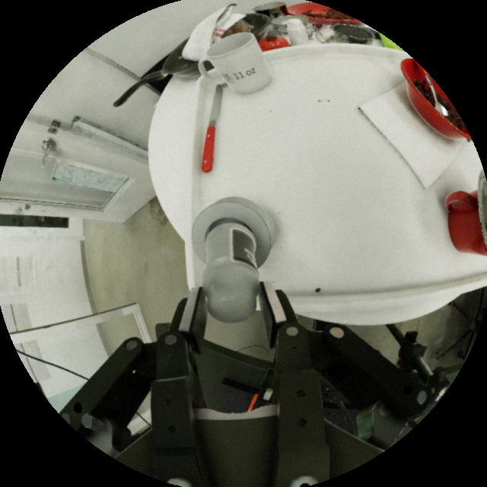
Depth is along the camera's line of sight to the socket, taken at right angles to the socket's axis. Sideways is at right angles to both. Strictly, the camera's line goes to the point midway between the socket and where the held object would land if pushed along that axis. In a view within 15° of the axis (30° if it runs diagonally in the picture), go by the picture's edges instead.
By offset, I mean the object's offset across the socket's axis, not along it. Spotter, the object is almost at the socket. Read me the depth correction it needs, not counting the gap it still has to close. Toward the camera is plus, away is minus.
-2.8 mm
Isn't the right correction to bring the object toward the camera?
No
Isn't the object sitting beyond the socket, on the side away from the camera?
No
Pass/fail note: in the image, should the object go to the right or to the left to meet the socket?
To the left
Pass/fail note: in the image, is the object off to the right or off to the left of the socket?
Off to the right
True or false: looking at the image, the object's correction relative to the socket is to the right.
False
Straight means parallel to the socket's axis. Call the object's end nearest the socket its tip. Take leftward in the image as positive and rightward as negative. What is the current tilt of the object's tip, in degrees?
13°
